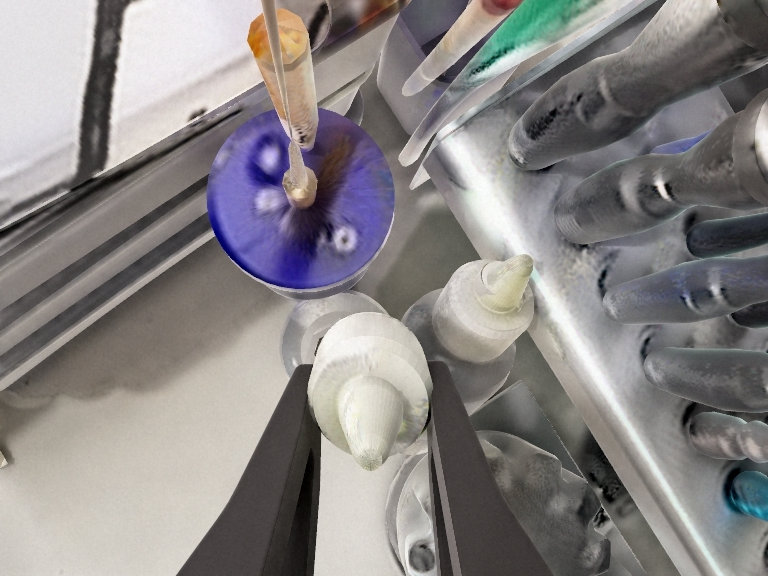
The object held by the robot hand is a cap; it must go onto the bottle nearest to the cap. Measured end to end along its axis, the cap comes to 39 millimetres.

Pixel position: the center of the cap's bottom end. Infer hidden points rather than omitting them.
x=370, y=364
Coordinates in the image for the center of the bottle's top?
x=342, y=359
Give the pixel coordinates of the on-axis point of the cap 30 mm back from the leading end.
x=366, y=427
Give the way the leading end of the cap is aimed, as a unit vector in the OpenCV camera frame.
[0.00, -0.20, 0.98]
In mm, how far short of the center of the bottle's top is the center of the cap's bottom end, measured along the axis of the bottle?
Unclear from nearly end-on: about 6 to 21 mm. A look from the side would help.
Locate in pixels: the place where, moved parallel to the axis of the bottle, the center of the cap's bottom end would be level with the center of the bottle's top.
x=366, y=353
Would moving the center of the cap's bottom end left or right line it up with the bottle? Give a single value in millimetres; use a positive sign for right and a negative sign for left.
-6
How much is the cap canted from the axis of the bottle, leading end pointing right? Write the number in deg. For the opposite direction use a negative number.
4
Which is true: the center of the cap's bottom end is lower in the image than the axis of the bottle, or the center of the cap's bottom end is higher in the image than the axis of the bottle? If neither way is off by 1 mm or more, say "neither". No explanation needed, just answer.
higher
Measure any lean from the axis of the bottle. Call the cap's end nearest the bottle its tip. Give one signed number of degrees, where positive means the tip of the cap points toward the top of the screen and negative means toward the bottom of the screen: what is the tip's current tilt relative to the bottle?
12
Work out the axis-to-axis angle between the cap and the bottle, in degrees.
12°
